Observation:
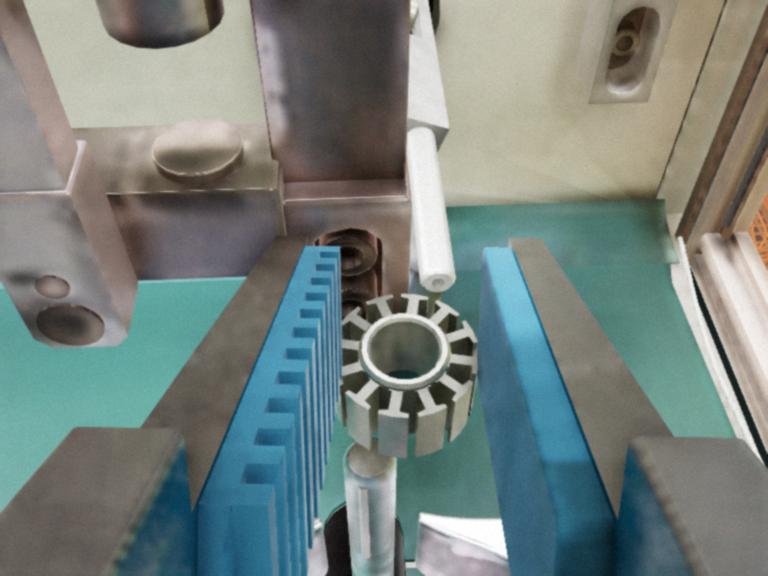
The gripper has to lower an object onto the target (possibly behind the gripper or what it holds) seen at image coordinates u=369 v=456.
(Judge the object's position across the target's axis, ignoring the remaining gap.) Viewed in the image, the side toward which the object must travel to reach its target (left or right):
Left

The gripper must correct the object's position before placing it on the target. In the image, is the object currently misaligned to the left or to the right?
To the right

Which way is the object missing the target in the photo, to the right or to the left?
It's missing it to the right.

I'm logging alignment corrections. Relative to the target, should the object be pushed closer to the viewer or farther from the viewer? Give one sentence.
It should be pushed closer to the viewer.
